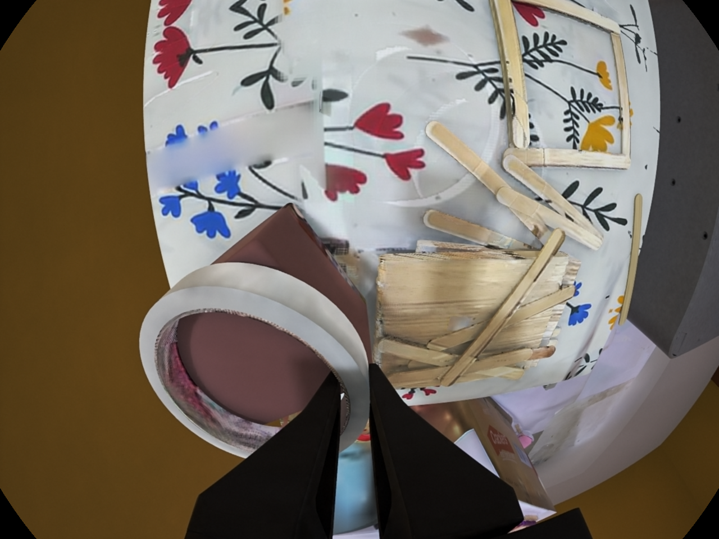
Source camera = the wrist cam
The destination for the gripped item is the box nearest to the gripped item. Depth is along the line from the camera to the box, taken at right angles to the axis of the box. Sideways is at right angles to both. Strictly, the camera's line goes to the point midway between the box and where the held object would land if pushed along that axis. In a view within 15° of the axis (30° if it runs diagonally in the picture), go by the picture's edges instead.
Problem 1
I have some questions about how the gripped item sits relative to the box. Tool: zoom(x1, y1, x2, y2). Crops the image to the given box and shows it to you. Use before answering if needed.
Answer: zoom(10, 99, 450, 539)
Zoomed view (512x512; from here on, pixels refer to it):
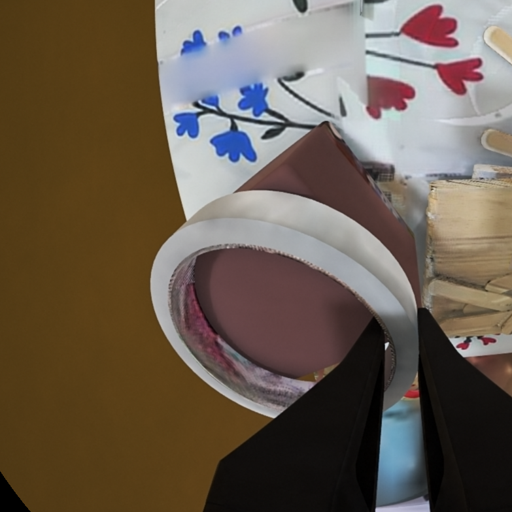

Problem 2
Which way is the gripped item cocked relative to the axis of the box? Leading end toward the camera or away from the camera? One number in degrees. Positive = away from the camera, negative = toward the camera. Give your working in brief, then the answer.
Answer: Leading end at (287, 316)
10 mm back along its center line: (280, 335)
If it were straight, that would be at (280, 336)
The difference has a component of 0.0 px toward the camera
At about 1.75 px/mm, that's 0.0 / 1.75 = 0.0 mm
Its rear end leans asin(0.0 / 10) = 0° that way
So: 0

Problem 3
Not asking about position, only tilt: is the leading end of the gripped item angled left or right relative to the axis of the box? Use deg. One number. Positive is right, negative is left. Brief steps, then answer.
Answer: Leading end at (287, 316)
10 mm back along its center line: (280, 335)
If it were straight, that would be at (280, 336)
The difference has a component of 0.5 px left
At about 2.89 px/mm, that's 0.5 / 2.89 = 0.2 mm
Its rear end leans asin(0.2 / 10) = 1° that way, so its leading end points right
So: 1

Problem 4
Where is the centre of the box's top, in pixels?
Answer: (276, 307)

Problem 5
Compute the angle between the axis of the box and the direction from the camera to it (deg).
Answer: 47

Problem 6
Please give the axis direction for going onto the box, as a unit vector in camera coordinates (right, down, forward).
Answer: [-0.03, -0.41, 0.91]

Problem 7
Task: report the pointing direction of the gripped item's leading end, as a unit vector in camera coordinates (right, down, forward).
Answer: [-0.02, -0.40, 0.91]

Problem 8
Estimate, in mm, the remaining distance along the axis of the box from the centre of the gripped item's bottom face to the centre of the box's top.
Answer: 2.5 mm

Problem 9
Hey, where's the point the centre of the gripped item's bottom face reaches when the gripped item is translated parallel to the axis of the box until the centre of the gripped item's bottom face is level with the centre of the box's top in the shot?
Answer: (289, 312)
